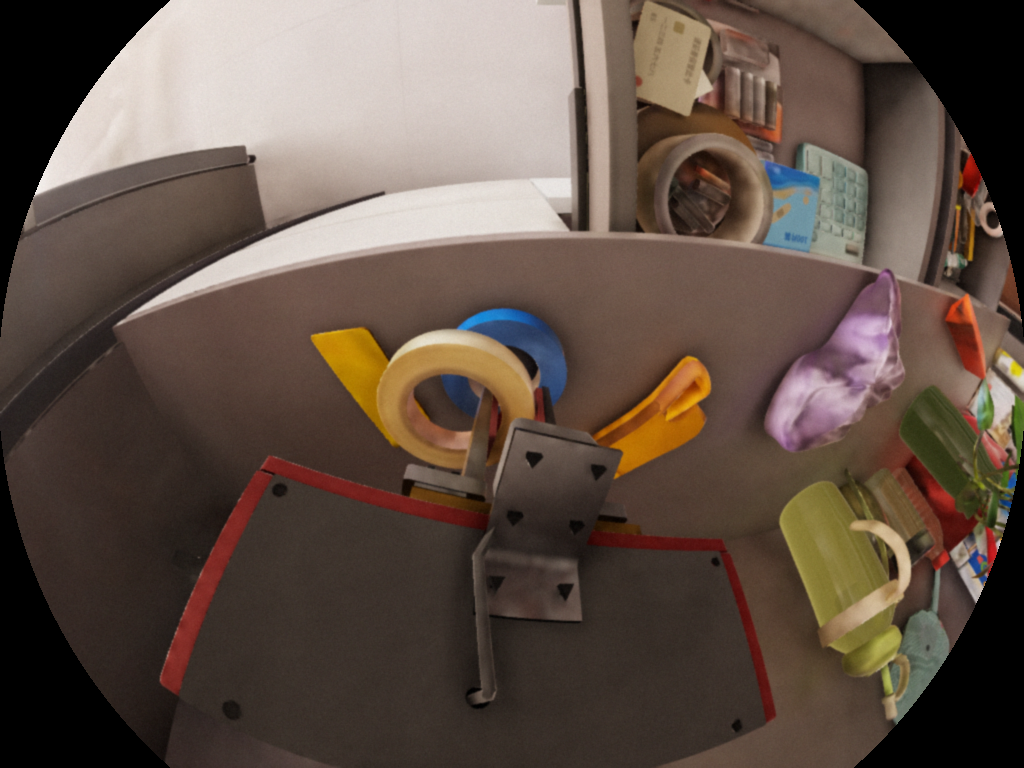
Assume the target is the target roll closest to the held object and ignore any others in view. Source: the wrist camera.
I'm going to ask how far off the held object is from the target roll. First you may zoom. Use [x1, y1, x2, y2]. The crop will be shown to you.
[320, 170, 630, 480]
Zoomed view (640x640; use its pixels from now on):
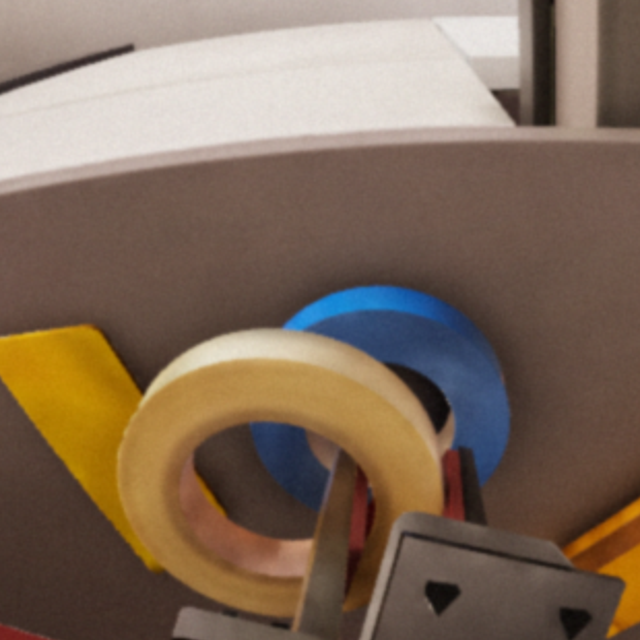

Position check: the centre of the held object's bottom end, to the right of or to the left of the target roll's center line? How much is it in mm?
Left, 22.2 mm

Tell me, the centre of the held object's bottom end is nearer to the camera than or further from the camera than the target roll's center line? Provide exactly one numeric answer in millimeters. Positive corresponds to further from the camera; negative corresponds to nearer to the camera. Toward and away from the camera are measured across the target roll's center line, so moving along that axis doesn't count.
-5.8

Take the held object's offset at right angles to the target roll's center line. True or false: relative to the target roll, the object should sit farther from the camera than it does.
True

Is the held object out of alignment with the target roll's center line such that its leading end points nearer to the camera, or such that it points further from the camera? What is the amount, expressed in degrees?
Further, 1°

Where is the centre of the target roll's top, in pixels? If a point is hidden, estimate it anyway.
(379, 428)

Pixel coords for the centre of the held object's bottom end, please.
(284, 470)

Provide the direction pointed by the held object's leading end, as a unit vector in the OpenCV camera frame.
[0.02, -0.57, 0.82]

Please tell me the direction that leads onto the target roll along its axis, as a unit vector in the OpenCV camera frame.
[0.01, -0.57, 0.82]

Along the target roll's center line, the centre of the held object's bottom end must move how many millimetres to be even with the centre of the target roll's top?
31.3 mm

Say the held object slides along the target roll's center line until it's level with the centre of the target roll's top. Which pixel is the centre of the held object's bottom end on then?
(300, 399)
